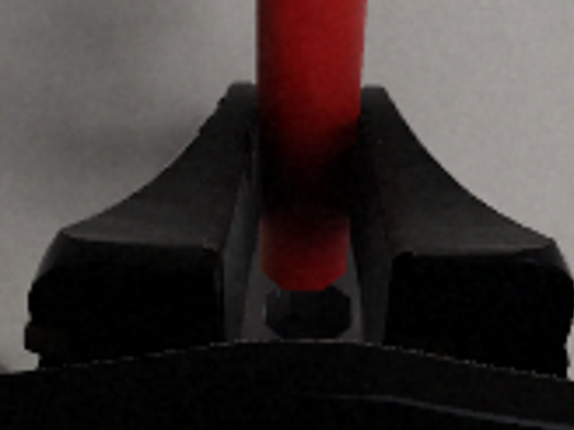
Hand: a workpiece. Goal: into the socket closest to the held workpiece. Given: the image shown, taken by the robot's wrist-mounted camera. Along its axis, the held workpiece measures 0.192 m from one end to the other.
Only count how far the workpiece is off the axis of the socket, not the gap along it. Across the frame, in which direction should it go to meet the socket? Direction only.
right
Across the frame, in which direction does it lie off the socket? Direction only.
left
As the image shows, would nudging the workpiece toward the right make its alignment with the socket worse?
No
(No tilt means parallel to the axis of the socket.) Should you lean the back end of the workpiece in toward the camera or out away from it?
away
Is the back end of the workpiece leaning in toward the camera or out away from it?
toward
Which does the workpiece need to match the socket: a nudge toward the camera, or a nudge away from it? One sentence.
It needs a nudge away from the camera.
